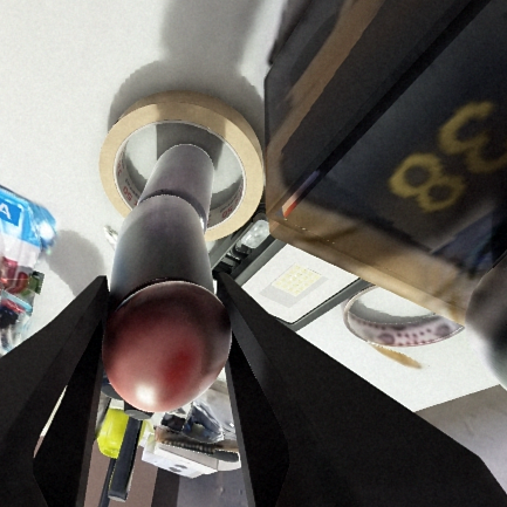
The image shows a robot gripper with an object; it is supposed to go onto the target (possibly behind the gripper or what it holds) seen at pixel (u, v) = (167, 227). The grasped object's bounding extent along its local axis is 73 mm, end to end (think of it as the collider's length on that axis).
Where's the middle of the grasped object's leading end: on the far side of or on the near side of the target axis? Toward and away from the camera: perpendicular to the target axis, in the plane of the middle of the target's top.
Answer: Near side
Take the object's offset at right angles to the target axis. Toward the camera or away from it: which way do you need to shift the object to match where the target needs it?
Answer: Away
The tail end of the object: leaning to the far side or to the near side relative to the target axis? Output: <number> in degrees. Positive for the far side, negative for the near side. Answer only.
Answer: -19
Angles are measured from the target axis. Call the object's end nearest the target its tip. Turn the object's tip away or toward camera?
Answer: toward
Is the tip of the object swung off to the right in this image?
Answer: No.
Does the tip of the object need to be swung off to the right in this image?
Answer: Yes.
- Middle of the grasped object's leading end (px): (159, 243)
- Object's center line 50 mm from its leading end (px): (161, 315)
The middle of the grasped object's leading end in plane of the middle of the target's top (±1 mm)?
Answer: No
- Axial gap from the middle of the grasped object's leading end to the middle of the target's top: 17.4 mm
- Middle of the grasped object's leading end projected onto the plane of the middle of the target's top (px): (166, 219)
